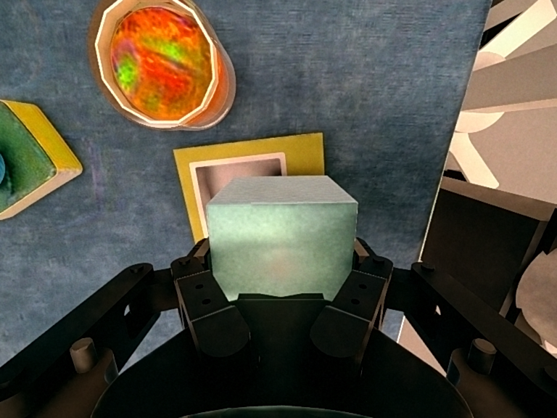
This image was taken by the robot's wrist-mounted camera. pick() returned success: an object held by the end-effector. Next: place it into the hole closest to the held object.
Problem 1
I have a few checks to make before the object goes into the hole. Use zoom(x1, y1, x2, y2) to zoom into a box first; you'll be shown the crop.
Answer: zoom(90, 80, 410, 400)
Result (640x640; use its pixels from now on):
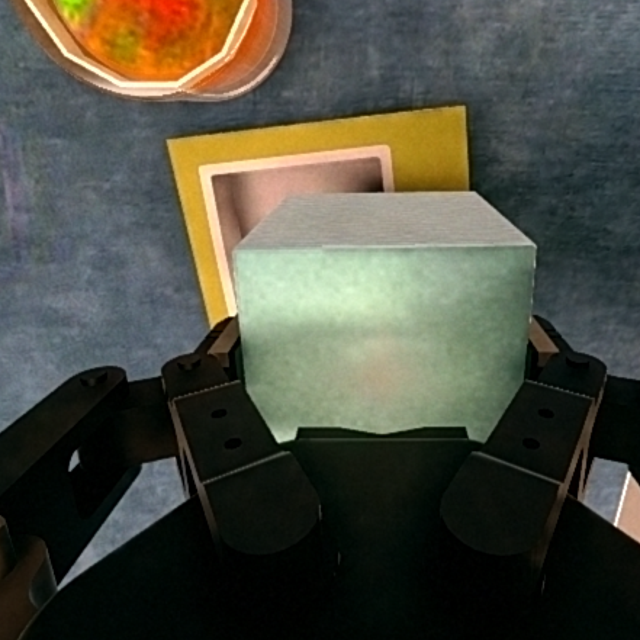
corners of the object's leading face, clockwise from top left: x=284, y=193, x=476, y=190, x=468, y=363, x=297, y=365
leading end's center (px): x=381, y=283
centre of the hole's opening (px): x=307, y=249
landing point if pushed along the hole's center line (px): x=380, y=263
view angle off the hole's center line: 18°
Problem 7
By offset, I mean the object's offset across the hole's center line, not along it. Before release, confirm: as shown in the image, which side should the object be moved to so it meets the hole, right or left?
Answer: Left
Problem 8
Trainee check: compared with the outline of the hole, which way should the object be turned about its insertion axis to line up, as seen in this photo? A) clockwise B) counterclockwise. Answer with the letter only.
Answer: B
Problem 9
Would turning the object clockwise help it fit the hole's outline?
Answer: No.
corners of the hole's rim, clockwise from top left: x=208, y=175, x=380, y=155, x=397, y=317, x=242, y=333
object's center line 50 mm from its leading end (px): x=381, y=341
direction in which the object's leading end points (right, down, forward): [0.01, -0.29, 0.96]
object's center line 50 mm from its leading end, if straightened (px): x=382, y=342
